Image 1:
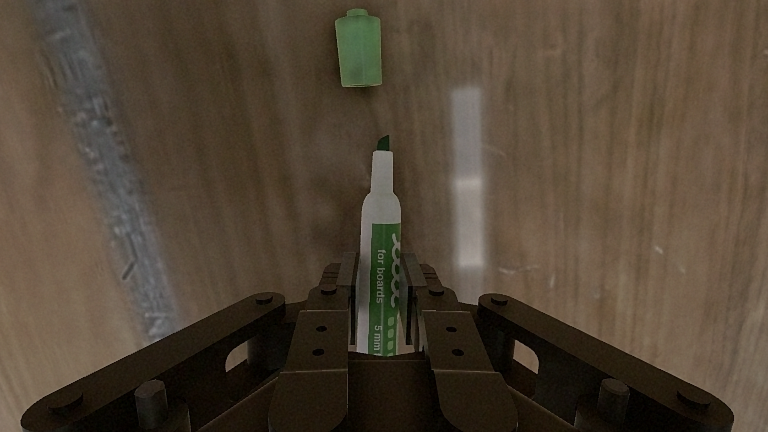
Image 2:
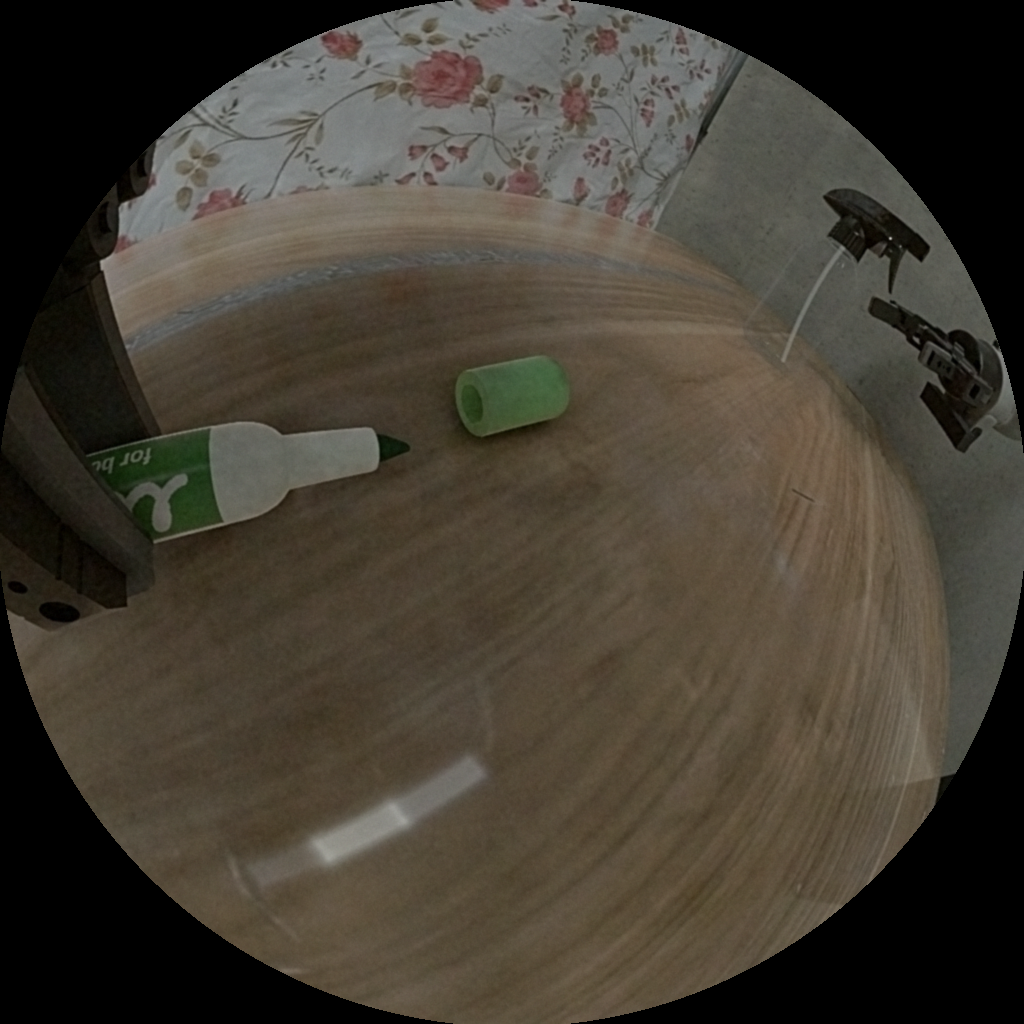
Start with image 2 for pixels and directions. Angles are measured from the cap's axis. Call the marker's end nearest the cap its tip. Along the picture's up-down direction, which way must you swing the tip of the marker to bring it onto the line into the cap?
Upward
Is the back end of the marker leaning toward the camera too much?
Yes
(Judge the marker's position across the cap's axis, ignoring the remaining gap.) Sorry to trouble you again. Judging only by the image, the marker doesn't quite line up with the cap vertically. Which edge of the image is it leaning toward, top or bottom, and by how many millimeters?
Bottom, 4.7 mm
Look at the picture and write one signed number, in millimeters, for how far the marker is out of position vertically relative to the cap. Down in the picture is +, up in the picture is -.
+4.7 mm
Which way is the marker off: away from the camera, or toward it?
toward
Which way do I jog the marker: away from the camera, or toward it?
away
